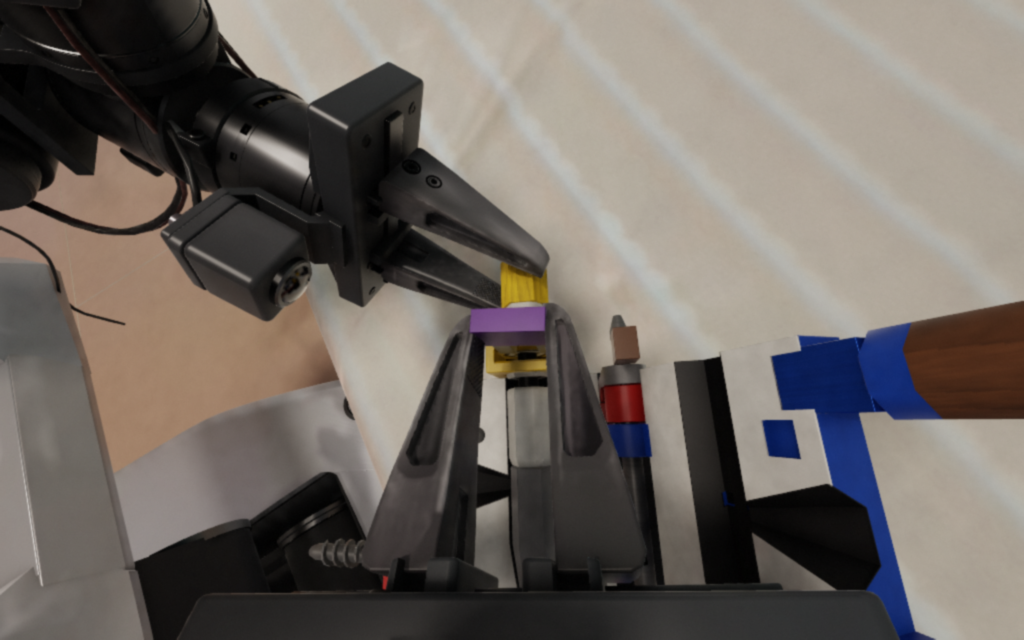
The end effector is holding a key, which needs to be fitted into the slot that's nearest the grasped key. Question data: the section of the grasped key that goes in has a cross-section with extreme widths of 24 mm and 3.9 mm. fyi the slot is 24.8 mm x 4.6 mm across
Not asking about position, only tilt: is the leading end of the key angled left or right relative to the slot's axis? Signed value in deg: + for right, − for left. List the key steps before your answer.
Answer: Leading end at (529, 350)
30 mm back along its center line: (515, 330)
If it were straight, that would be at (516, 335)
The difference has a component of 1.6 px left
At about 2.89 px/mm, that's 1.6 / 2.89 = 0.6 mm
Its tail end leans asin(0.6 / 30) = 1° that way, so its leading end points right
Final answer: 1
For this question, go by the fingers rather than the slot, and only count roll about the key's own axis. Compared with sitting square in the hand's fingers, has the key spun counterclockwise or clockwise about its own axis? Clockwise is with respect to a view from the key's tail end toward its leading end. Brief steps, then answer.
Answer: Across its leading end, its midline runs from (503, 350) to (557, 350)
Square in the fingers, that would run from (503, 353) to (556, 347)
So it's rolled about 6° clockwise
Final answer: clockwise
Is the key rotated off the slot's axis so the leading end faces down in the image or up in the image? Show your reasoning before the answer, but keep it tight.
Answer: Leading end at (529, 350)
30 mm back along its center line: (515, 330)
If it were straight, that would be at (516, 335)
The difference has a component of 5.3 px up in the image
At about 2.87 px/mm, that's 5.3 / 2.87 = 1.8 mm
Its tail end leans asin(1.8 / 30) = 3° that way, so its leading end points down in the image
Final answer: down
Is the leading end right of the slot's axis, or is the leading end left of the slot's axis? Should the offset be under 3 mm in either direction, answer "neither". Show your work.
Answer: Leading end at (529, 350), slot at (522, 353)
Gap along the axis ≈ 3.4 mm
Pushed straight in, it lands at (531, 351)
Its miss has a component of 8.9 px right
Scale that way ≈ 2.33 px/mm
Offset = 8.9 / 2.33 = 3.8 mm
Final answer: right
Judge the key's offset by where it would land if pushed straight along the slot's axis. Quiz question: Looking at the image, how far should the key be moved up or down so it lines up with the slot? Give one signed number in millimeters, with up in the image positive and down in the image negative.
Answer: -0.8 mm
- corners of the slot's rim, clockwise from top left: (493, 348), (550, 344), (551, 359), (494, 363)
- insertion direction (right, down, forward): [0.19, 0.24, 0.95]
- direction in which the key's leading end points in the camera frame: [0.21, 0.30, 0.93]
